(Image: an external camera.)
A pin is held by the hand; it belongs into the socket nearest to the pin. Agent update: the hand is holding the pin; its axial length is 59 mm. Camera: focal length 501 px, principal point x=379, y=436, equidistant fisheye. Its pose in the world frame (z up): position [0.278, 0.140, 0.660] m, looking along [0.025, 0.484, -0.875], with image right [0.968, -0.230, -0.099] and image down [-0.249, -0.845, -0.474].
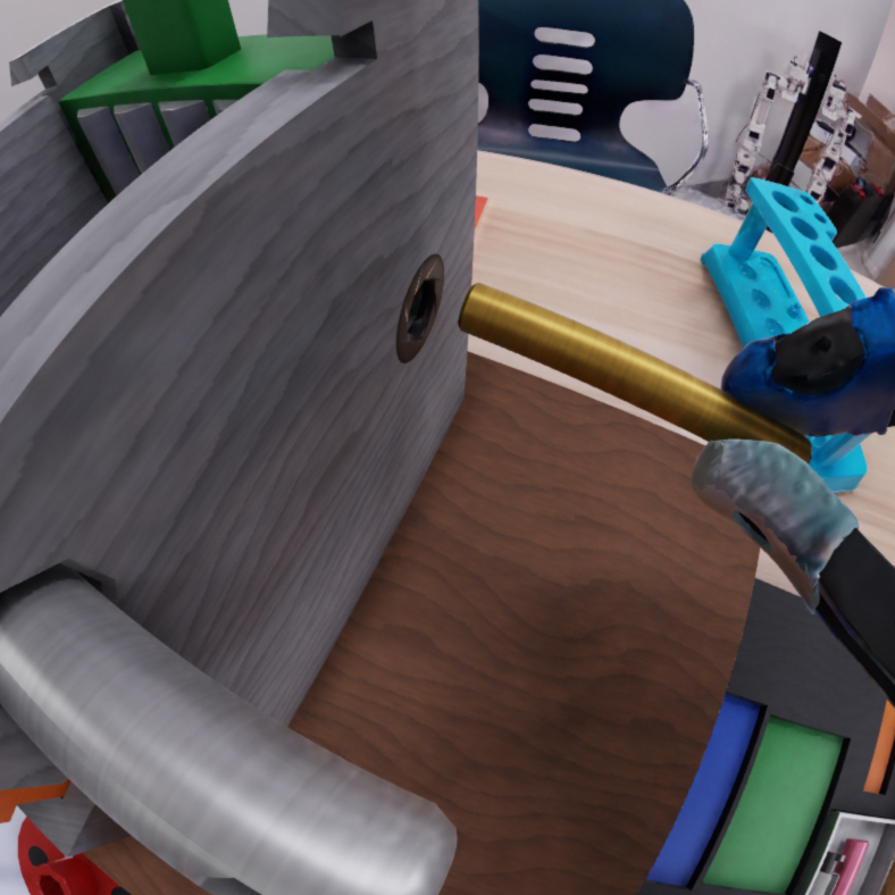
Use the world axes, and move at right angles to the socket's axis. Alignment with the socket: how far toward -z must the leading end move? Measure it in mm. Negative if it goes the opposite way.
2

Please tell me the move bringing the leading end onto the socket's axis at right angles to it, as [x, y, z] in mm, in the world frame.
[-1.6, -1.7, -1.5]

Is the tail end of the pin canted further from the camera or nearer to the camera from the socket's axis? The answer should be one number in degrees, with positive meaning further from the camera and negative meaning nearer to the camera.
3

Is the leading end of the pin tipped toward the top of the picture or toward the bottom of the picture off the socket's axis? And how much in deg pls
2° up

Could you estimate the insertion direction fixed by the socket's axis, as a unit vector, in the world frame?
[-0.74, 0.67, 0.01]

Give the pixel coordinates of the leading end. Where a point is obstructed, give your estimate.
x=466, y=305

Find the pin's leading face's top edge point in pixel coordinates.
x=475, y=281

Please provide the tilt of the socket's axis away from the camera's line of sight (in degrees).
72

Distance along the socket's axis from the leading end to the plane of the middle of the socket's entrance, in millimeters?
7 mm
